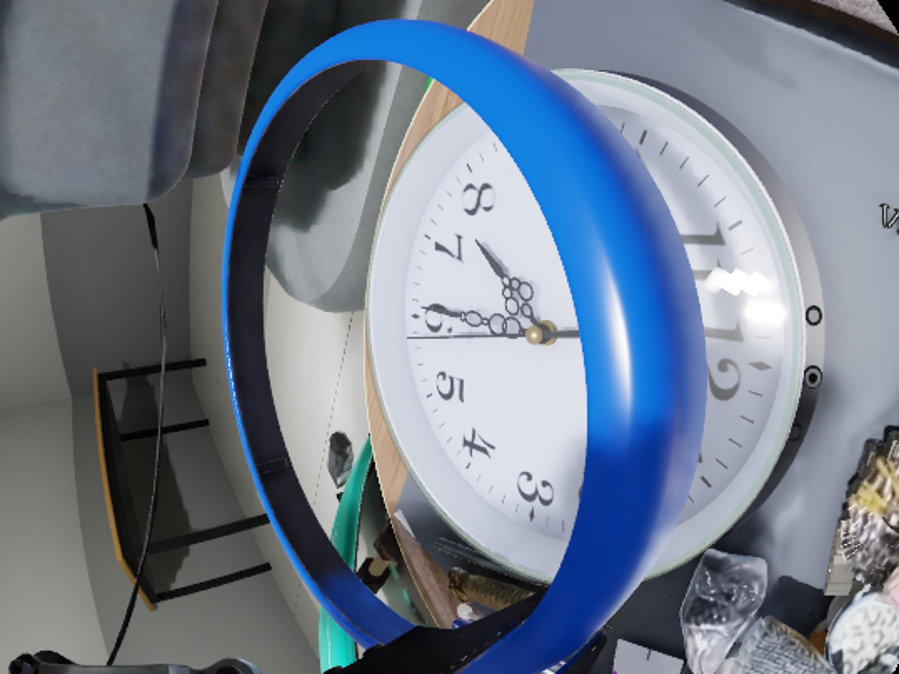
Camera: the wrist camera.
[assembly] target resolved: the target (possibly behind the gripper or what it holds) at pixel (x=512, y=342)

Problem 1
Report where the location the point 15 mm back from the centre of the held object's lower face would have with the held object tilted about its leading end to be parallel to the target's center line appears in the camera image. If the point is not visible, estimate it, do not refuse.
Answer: (334,372)
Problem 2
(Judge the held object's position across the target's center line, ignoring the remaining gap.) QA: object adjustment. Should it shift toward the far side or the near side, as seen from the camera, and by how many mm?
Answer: Near side, 35 mm
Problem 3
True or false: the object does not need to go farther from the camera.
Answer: True
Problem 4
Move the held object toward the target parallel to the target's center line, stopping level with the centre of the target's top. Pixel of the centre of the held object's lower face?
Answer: (454,351)
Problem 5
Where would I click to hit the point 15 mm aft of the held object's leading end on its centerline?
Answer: (334,373)
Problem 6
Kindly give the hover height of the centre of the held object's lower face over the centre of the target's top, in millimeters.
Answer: 49
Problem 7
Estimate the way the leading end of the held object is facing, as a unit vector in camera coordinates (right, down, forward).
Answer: [0.82, -0.13, 0.56]
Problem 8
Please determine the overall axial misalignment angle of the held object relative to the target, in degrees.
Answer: 0
